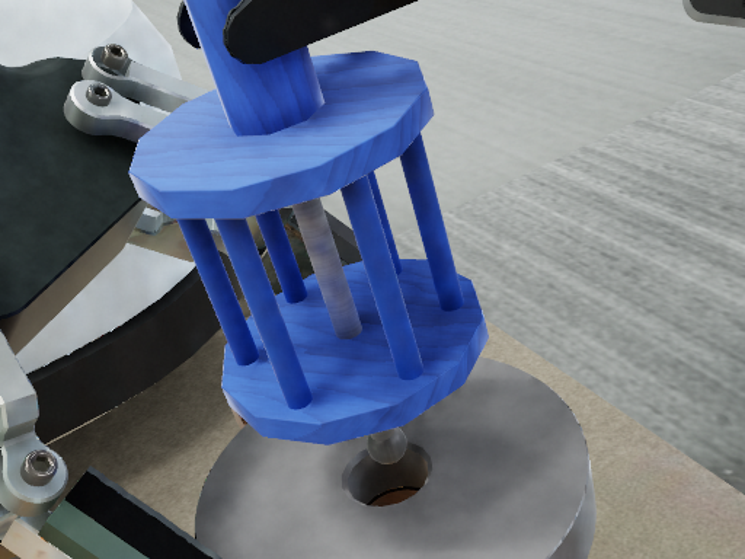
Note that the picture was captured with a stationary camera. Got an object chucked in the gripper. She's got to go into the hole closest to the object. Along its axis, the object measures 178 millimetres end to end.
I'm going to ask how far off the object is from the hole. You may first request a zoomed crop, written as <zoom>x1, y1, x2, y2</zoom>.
<zoom>300, 330, 490, 520</zoom>
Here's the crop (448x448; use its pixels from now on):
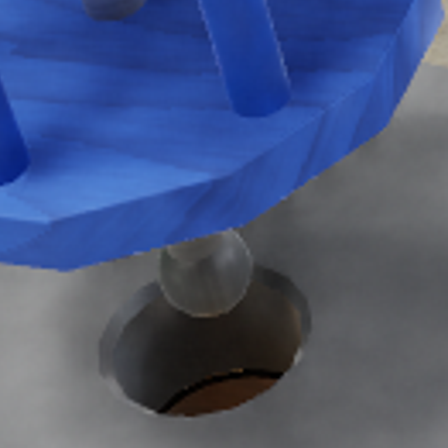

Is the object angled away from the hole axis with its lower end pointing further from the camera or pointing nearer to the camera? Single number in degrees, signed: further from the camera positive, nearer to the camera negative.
0

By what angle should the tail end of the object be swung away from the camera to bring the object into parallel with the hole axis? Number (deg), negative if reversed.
0

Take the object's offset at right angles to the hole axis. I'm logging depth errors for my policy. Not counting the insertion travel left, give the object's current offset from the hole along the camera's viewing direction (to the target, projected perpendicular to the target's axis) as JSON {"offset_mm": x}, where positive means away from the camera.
{"offset_mm": 0.8}

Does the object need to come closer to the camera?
Yes.

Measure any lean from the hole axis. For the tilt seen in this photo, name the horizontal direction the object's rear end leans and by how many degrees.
Left, 2°

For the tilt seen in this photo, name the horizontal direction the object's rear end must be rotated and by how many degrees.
Right, 2°

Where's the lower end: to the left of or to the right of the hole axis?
right

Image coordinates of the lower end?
(216, 303)

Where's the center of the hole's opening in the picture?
(204, 337)

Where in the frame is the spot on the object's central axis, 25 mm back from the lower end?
(139, 72)

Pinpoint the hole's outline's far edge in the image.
(186, 273)

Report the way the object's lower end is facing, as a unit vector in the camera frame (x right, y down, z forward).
[0.25, 0.82, 0.51]

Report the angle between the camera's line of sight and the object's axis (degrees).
49 degrees

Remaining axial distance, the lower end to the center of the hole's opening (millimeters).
2.5 mm

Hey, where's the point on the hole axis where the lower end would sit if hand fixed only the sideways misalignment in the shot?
(197, 315)

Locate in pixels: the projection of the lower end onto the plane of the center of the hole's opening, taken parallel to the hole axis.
(222, 325)
